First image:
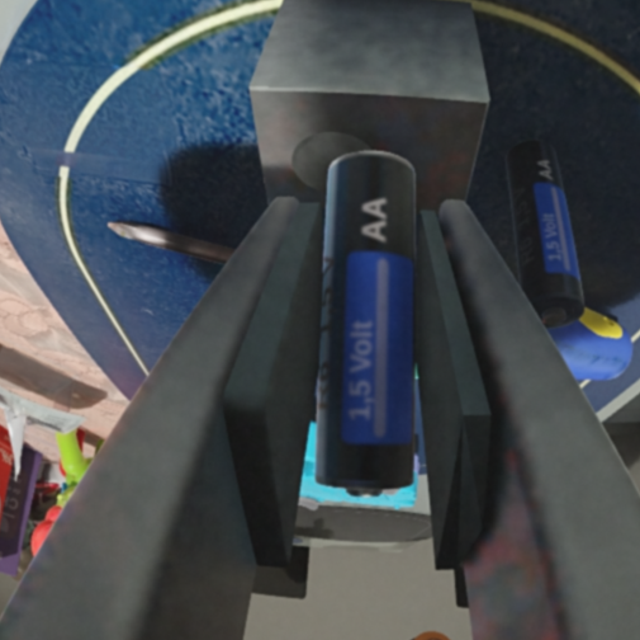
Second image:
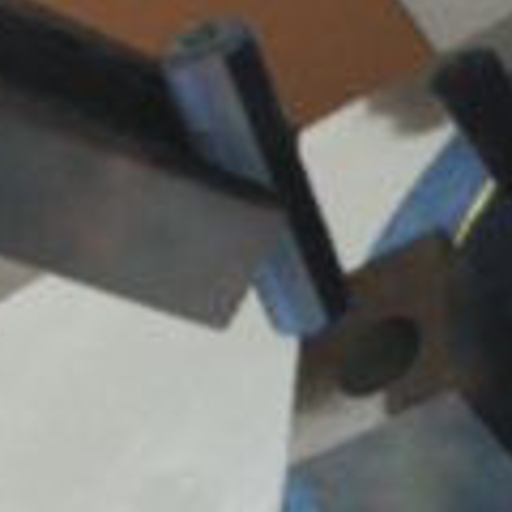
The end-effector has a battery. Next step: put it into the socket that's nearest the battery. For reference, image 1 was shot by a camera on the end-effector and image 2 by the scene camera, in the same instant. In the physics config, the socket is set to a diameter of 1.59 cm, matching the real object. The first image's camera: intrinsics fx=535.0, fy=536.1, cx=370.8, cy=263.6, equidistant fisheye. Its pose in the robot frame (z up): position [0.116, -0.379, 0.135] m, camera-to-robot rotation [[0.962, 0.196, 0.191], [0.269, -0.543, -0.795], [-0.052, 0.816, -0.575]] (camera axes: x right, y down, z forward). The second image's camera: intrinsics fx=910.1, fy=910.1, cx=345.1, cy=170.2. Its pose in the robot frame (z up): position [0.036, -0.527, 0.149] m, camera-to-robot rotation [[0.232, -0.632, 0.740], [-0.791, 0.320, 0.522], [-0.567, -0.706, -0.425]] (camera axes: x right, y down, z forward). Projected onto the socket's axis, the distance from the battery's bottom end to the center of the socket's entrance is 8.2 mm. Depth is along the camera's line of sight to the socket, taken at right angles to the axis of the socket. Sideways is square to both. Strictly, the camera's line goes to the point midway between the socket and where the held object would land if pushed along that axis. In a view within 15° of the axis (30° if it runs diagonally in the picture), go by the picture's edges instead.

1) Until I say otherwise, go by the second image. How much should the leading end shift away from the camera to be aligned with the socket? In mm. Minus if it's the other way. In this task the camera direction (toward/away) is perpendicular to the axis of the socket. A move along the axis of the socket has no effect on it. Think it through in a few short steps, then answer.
The second image: leading end at [312, 311], socket at [378, 355]
The first image: leading end at [371, 169], socket at [334, 164]
Let g be the gap along the axis, d the offset away from the second image's camera, and s the offset to the right in the second image
s ≈ -3.1 mm
In the second image it looks 12.3 mm out along the axis: 0.82 g + 0.58 d + 0.01 s = 12.3
In the first image it looks -0.1 mm out along the axis: 0.7 g - 0.42 d + 0.58 s = -0.1
Solving: g = 8.2 mm, d = 9.6 mm
So: -9.6
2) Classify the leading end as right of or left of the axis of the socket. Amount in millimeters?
Left, 3.1 mm
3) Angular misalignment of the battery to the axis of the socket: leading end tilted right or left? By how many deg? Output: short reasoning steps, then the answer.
Leading end at [312, 311]
50 mm back along its center line: [198, 30]
If it were straight, that would be at [100, 79]
The difference has a component of 103.5 px right
At about 7.35 px/mm, that's 103.5 / 7.35 = 14.1 mm
Its rear end leans asin(14.1 / 50) = 16° that way, so its leading end points left
So: Left, 16°
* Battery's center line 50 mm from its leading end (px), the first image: [364, 492]
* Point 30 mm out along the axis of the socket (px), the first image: [315, 305]
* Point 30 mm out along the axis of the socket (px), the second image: [261, 224]
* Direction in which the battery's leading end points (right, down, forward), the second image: [0.29, 0.83, 0.47]
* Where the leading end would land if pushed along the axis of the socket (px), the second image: [341, 343]
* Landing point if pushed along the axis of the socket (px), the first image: [374, 136]
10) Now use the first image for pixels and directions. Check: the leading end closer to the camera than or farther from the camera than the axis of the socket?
Closer
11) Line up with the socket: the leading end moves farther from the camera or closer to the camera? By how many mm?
Farther, 7.9 mm
